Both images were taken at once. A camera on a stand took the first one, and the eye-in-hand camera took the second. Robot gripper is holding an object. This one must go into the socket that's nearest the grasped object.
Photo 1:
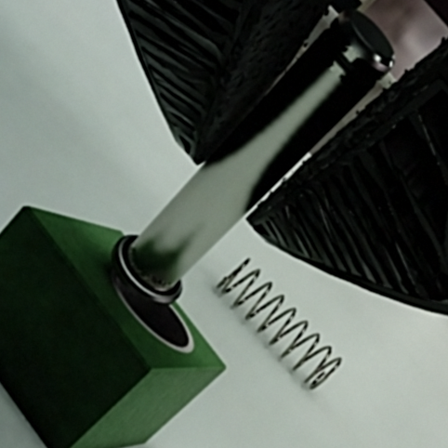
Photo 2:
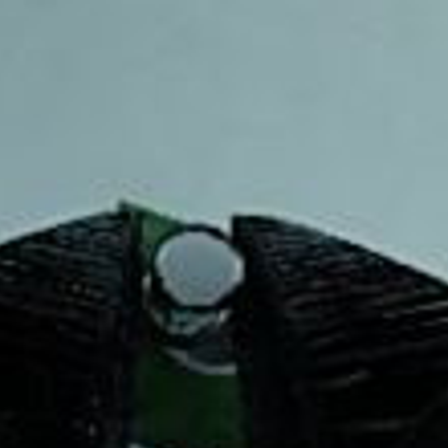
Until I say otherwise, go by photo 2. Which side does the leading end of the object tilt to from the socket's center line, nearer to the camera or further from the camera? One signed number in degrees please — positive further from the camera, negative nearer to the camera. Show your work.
If it were straight, the object would be seen about 23° from end-on
It's seen about 4° from end-on
Its back end leans 23 - 4 = 19° nearer to the camera, so its leading end points further from the camera
So: 19
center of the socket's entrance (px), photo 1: (153, 309)
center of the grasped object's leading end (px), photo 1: (144, 273)
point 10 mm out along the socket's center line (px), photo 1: (190, 273)
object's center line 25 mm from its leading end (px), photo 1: (228, 185)
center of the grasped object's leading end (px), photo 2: (182, 303)
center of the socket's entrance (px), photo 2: (217, 313)
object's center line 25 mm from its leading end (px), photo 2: (187, 291)
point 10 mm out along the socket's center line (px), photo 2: (220, 289)
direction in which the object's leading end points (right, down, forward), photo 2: [-0.03, 0.06, 1.00]
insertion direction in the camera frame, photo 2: [-0.03, 0.39, 0.92]
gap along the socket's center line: 3.5 mm
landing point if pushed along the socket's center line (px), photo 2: (181, 311)
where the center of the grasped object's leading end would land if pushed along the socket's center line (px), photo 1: (131, 286)
